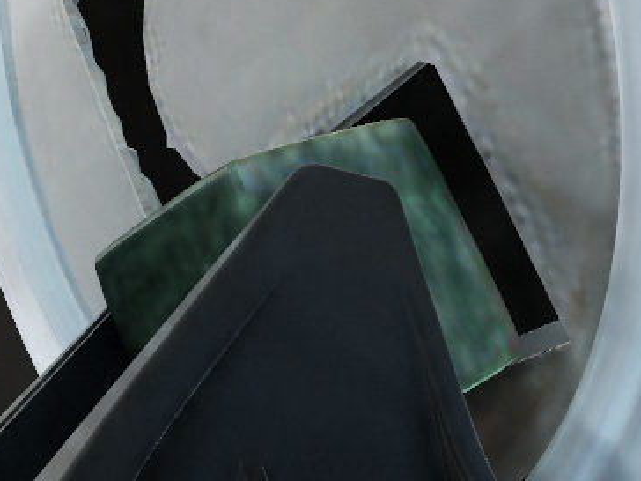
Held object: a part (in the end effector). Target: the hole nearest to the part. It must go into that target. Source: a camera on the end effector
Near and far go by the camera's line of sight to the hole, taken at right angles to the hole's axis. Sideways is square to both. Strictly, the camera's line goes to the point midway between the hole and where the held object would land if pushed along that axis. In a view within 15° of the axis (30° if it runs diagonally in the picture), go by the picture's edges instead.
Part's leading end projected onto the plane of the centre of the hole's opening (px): x=396, y=265
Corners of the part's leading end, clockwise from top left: x=264, y=204, x=415, y=109, x=534, y=352, x=356, y=416

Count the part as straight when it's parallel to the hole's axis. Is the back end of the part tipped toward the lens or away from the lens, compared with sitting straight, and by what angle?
Toward the lens, 7.2°

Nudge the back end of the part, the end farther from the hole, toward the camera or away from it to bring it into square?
Away from it
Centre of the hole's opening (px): x=400, y=246
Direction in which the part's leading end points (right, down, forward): [0.71, -0.11, 0.70]
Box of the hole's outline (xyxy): [270, 52, 577, 415]

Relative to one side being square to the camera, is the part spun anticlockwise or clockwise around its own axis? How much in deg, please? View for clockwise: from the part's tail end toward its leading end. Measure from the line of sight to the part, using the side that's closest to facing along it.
2.6° anticlockwise

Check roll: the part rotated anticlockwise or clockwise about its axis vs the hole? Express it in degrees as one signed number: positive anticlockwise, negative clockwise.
-1.2
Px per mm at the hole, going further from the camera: 5.5
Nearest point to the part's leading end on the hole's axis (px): x=388, y=251

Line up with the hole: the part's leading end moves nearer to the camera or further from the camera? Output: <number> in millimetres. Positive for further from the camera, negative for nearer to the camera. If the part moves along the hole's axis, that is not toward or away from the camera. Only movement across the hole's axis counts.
-2.1
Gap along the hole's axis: 2.1 mm
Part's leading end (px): x=384, y=270
